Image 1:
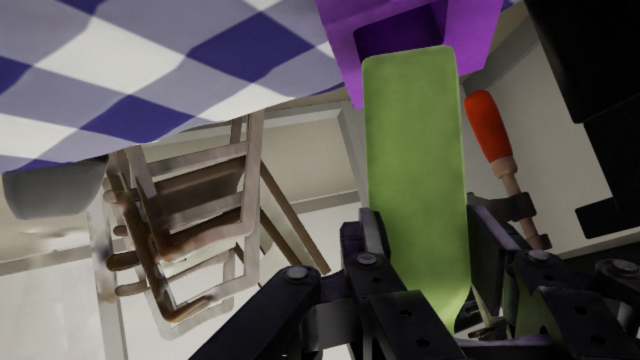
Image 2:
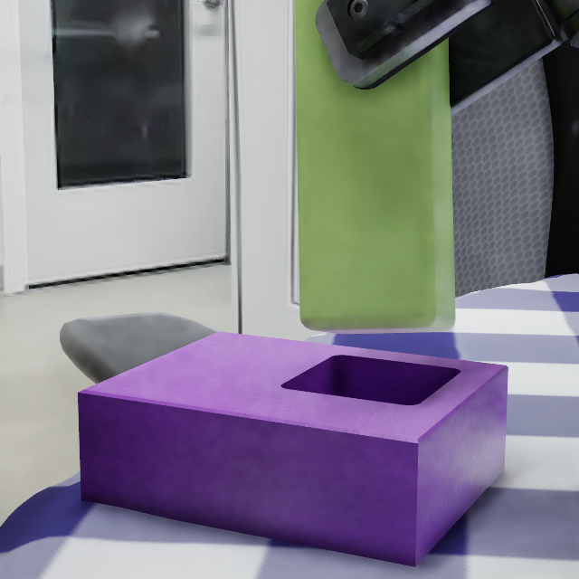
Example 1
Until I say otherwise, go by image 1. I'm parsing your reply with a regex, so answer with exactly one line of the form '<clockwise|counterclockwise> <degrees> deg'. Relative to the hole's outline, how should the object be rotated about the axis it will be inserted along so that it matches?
clockwise 9 deg
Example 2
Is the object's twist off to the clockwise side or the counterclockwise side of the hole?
counterclockwise
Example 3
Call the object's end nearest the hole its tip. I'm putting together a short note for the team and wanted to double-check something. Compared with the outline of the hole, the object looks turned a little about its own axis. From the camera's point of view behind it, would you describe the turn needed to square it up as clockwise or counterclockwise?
Clockwise
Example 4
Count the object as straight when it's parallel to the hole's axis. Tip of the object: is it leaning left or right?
Right.
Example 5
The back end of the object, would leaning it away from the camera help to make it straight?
No
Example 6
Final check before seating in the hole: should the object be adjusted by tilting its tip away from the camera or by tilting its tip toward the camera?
It should be adjusted by tilting its tip 6° away from the camera.
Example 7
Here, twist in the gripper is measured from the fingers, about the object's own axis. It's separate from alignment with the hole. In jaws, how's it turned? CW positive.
-19°
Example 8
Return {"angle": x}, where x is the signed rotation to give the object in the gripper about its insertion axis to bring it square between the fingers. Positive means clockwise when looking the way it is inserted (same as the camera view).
{"angle": 19}
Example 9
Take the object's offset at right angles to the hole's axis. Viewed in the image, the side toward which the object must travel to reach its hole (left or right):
Left
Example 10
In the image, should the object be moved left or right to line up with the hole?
Left
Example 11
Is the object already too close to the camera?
Yes
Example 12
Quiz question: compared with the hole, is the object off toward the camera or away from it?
Toward it
